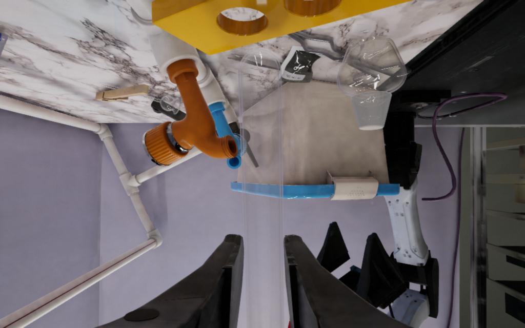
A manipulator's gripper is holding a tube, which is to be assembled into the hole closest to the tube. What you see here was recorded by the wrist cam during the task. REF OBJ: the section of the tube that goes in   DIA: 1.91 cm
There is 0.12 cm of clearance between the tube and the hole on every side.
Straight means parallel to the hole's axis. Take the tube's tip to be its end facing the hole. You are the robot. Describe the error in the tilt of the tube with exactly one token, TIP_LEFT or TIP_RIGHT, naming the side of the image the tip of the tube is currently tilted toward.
TIP_LEFT

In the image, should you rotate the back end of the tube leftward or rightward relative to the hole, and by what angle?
Leftward, 2°

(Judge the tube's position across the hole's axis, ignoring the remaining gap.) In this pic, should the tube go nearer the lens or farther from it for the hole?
Nearer

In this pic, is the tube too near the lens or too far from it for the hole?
Too far

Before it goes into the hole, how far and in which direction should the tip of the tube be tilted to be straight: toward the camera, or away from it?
11° away from the camera

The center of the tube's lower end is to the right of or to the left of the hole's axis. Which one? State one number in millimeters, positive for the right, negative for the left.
7.5

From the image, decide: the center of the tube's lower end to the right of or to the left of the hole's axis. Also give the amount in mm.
7.5 mm right

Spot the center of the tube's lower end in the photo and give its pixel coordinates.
(259, 49)

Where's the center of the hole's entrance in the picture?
(242, 22)

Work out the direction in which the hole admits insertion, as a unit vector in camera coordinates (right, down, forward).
[0.00, -1.00, 0.05]

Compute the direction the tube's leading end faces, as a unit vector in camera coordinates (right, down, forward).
[-0.02, -0.99, -0.14]

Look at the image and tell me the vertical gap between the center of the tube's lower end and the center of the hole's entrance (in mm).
9.6

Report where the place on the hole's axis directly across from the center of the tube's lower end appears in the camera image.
(242, 44)

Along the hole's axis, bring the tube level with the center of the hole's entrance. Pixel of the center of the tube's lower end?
(259, 28)
